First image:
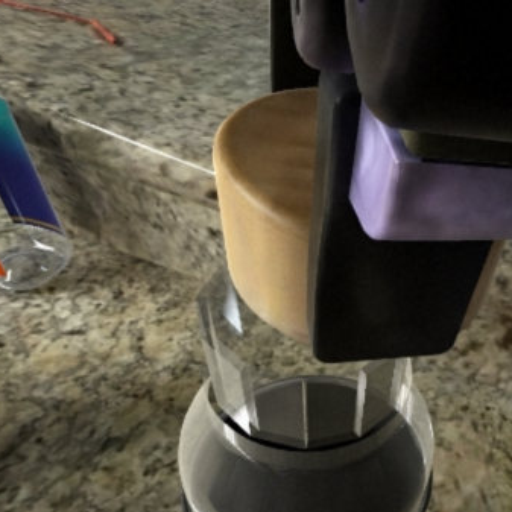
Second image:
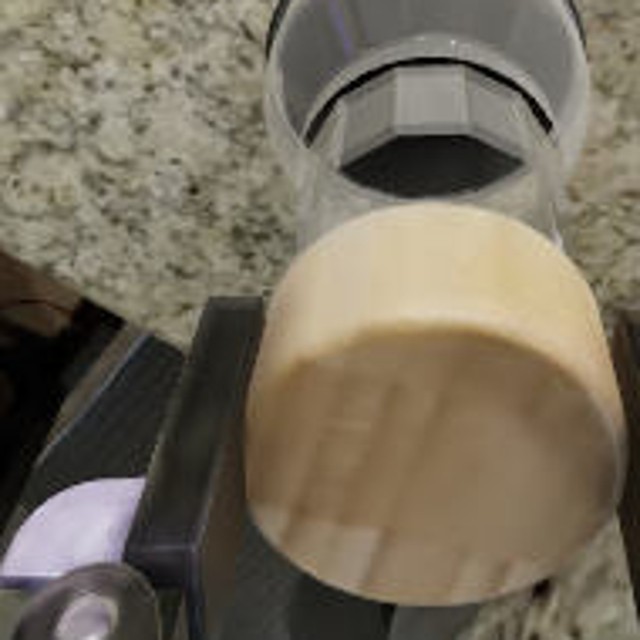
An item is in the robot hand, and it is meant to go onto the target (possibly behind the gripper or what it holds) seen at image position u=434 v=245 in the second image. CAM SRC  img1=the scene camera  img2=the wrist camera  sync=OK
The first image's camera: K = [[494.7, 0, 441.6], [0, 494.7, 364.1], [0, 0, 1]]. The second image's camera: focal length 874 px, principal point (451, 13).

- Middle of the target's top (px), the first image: (311, 303)
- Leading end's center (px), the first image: (364, 263)
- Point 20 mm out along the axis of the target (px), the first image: (309, 216)
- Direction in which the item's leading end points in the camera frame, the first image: [-0.20, 0.64, 0.74]
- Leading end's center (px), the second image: (433, 342)
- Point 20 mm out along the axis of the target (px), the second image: (437, 336)
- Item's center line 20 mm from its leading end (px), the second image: (432, 456)
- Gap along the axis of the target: 9.3 mm
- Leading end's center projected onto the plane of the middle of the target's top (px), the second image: (431, 300)
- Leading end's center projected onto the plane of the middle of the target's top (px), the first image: (361, 299)
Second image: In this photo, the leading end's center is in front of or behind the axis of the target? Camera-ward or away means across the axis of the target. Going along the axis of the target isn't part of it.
Behind
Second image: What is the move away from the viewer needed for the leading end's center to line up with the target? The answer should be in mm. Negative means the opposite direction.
-10.3
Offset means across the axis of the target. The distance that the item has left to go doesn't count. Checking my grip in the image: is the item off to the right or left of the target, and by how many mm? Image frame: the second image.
Left, 0.7 mm
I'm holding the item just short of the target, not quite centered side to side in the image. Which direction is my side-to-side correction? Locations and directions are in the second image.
Rightward.
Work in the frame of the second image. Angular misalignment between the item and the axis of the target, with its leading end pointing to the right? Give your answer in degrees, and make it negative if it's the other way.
1
